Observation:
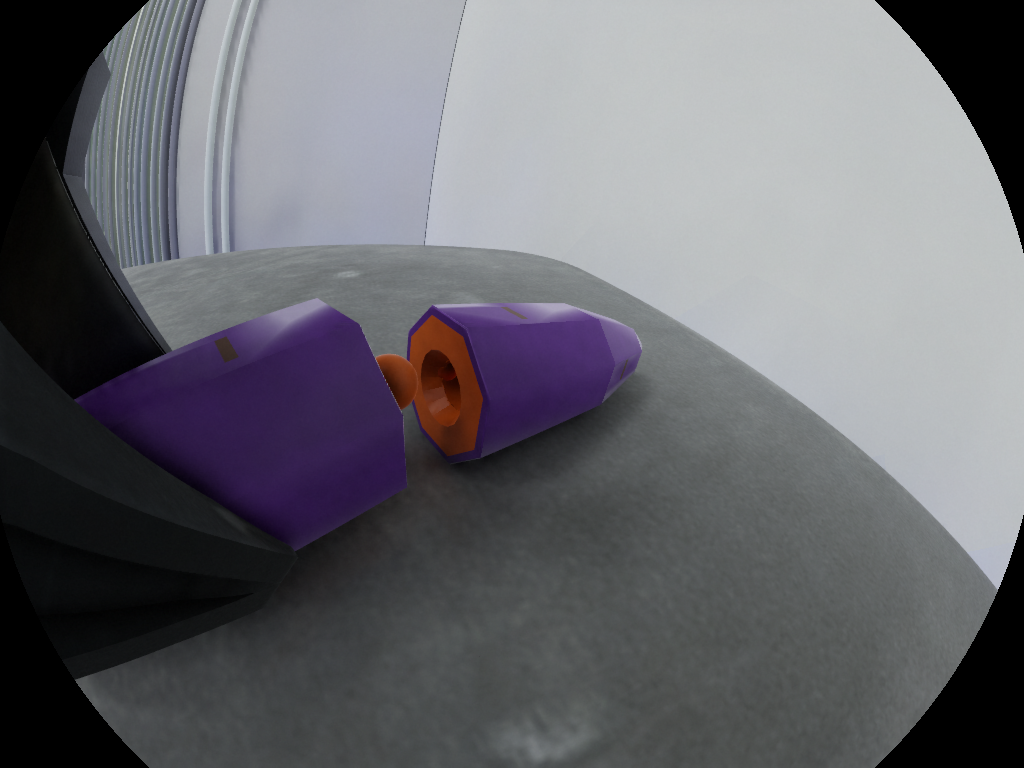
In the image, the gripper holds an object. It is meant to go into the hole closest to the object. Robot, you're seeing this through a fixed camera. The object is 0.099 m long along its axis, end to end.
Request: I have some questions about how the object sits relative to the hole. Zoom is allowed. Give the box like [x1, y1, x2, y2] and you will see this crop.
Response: [170, 200, 550, 580]
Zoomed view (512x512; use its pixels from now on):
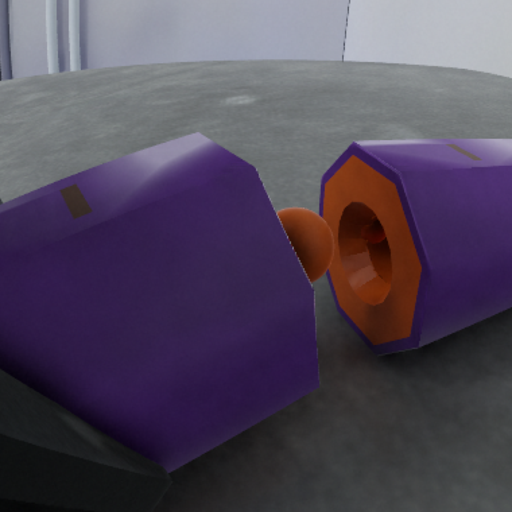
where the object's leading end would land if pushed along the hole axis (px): (375, 223)
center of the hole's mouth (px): (363, 253)

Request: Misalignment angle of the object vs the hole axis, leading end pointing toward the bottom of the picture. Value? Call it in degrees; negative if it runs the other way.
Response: -10

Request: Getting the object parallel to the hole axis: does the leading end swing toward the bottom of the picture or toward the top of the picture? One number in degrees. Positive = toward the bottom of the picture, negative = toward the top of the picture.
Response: 10
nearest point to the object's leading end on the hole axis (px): (316, 264)

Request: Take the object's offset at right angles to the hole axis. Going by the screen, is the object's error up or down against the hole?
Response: The error is up on the screen.

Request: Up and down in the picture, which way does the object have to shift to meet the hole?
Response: Down

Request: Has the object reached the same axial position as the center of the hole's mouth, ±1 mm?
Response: no
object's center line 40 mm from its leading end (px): (61, 354)

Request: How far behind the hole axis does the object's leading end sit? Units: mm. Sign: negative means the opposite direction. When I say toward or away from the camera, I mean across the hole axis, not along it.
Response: -6.0

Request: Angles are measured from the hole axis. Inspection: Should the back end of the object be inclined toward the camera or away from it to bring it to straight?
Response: The back end should be inclined 9° away from the camera.

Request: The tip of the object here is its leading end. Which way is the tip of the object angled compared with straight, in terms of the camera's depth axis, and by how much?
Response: Away from the camera, 9°
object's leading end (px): (325, 234)
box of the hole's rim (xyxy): [339, 203, 390, 302]
